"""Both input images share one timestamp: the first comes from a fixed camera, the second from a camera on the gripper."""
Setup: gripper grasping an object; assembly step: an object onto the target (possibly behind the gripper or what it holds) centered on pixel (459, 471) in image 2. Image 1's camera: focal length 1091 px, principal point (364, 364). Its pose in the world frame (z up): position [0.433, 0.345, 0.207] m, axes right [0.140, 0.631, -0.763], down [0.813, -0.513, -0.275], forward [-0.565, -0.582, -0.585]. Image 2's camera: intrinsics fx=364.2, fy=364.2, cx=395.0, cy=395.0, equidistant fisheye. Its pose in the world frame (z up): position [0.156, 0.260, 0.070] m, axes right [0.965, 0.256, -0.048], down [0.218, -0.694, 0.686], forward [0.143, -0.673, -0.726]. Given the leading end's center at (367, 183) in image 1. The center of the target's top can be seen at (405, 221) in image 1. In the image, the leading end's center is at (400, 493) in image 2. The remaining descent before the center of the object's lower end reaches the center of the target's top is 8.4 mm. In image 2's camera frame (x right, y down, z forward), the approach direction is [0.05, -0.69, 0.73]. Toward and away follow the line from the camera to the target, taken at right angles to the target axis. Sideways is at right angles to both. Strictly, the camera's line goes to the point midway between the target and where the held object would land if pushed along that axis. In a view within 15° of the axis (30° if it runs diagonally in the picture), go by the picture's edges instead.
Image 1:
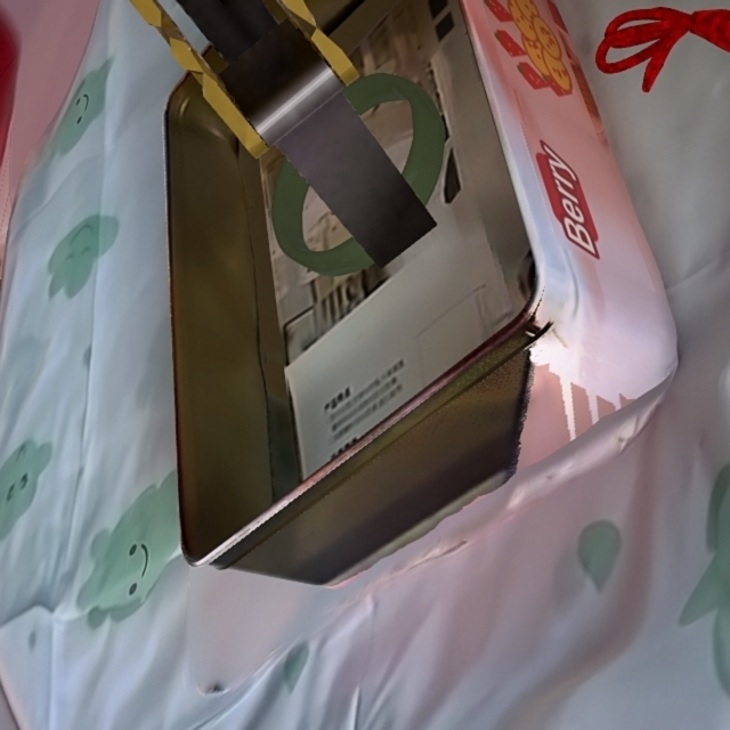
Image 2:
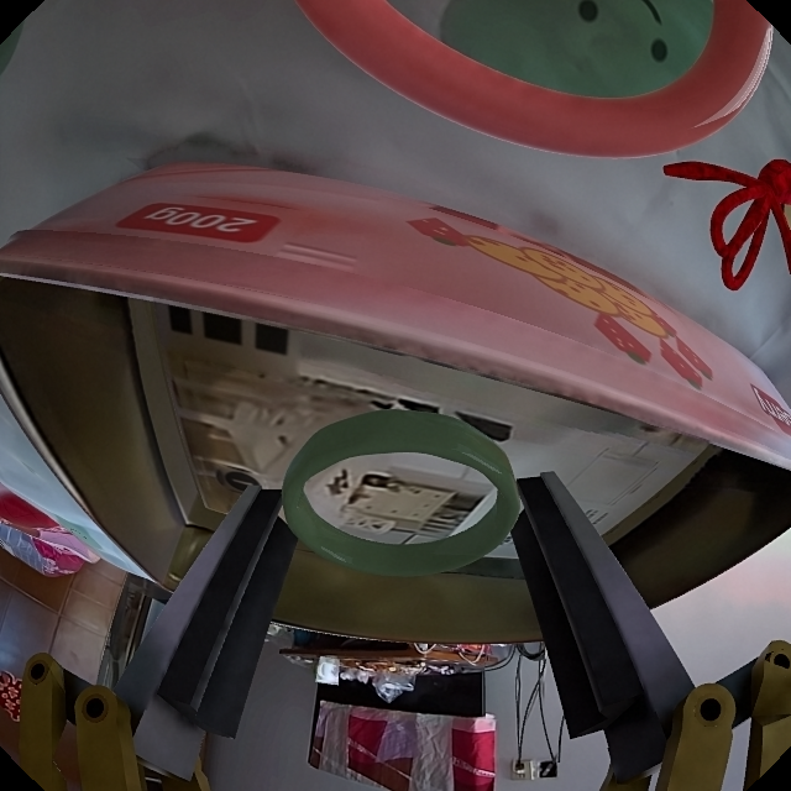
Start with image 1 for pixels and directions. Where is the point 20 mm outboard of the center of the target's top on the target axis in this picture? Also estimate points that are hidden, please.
(358, 198)
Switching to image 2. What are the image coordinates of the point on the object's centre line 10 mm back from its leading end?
(400, 520)
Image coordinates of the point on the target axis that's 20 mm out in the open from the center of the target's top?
(462, 527)
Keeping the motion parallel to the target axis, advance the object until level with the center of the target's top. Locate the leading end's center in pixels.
(401, 471)
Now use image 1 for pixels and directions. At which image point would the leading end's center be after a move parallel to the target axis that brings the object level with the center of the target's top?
(386, 192)
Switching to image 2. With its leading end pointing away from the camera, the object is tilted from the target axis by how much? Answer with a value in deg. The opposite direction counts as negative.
7
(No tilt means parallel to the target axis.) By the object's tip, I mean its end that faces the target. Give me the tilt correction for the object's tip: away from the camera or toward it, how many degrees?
Toward the camera, 7°
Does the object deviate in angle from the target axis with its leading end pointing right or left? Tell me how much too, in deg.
Left, 2°
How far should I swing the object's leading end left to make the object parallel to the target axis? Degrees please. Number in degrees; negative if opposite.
-2
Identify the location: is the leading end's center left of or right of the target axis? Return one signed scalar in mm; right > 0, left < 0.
-18.3
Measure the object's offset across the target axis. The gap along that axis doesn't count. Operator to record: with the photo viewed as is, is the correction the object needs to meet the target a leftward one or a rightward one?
Rightward
